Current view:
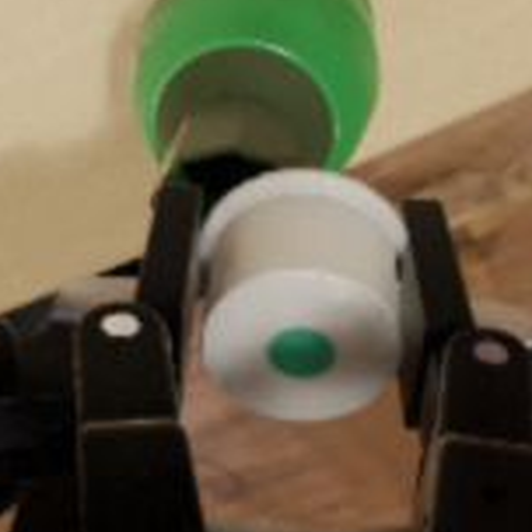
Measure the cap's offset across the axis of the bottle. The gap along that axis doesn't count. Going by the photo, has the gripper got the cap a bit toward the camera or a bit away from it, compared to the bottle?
A bit toward the camera, 4 mm.
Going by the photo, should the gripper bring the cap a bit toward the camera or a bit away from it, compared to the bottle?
A bit away from the camera, 4 mm.
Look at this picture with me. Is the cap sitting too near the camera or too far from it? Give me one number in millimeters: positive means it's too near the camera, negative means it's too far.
+4 mm
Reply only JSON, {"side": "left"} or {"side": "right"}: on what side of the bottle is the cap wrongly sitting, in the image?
{"side": "right"}
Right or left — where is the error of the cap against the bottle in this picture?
Right
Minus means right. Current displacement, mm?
-14 mm
